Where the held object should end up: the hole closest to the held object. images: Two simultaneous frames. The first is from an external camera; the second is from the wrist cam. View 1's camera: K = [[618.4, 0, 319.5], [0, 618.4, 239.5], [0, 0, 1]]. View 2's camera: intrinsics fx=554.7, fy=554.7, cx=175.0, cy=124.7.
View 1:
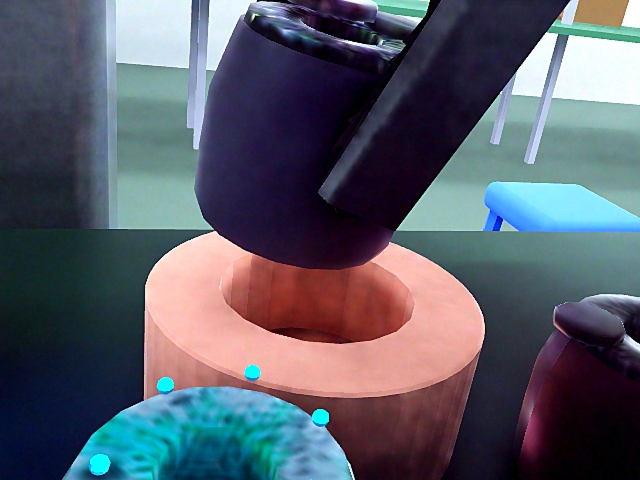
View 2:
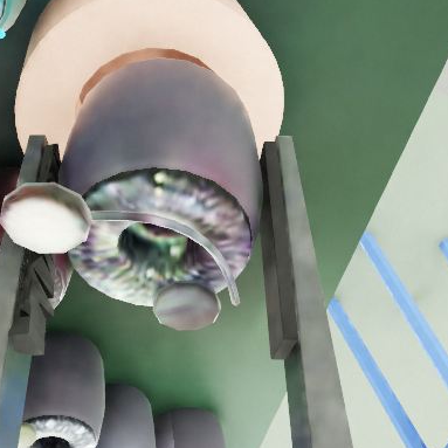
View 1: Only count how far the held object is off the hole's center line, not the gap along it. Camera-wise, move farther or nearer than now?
Farther
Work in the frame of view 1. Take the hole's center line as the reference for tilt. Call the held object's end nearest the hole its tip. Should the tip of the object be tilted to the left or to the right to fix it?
The tip should be tilted to the right.
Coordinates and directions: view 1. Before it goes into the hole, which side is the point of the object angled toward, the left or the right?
It's angled toward the left.
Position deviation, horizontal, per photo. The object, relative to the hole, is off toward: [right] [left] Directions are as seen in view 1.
Left
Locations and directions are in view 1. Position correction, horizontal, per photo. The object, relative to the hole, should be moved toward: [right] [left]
Right
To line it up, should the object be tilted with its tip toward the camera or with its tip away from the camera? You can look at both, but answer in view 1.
Tilt it 4.6° with its tip toward the camera.
